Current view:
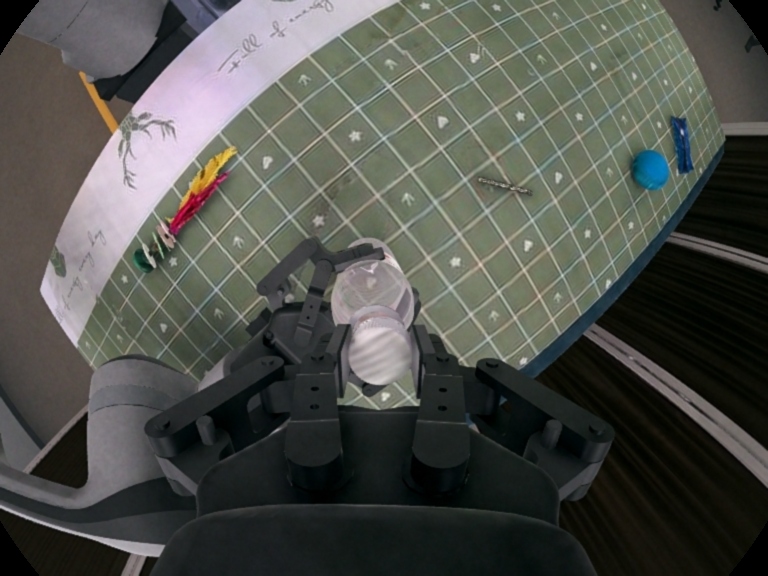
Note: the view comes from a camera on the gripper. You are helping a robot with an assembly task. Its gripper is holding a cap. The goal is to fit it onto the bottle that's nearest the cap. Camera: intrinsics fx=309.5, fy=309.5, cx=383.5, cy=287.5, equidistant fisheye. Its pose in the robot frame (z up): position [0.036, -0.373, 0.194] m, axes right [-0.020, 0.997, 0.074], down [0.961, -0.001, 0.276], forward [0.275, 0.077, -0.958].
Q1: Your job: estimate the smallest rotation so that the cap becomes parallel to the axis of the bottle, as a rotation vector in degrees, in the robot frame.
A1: [-5, 5, 0]
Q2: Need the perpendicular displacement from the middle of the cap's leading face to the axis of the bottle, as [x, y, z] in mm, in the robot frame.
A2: [-0.2, -1.9, 0.0]
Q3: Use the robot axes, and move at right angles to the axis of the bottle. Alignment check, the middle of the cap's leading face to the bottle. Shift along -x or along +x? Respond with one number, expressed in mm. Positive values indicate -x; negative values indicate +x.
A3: 0
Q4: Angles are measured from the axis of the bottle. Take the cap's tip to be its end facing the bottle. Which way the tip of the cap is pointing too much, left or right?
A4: It points too much to the right.
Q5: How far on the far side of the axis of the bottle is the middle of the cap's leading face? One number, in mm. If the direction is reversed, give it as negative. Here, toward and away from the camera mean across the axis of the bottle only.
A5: 0
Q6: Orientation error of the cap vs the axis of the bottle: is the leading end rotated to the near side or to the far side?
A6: Far side
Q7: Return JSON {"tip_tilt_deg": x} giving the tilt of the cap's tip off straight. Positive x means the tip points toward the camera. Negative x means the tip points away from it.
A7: {"tip_tilt_deg": -6}
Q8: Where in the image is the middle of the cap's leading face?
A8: [380, 345]
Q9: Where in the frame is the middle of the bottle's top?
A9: [375, 333]
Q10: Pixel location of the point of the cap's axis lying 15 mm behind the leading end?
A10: [380, 356]
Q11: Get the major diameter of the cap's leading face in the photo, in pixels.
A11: 60 px
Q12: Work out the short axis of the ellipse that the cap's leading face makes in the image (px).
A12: 55 px
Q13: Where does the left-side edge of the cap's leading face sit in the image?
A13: [351, 348]
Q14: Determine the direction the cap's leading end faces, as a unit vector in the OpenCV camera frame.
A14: [0.01, -0.19, 0.98]
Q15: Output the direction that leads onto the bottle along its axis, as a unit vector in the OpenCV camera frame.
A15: [-0.07, -0.28, 0.96]
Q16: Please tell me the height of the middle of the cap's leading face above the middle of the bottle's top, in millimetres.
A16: 15 mm
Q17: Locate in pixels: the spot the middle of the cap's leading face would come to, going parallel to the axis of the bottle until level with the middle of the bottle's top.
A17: [379, 333]
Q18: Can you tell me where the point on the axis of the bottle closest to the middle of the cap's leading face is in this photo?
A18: [377, 344]
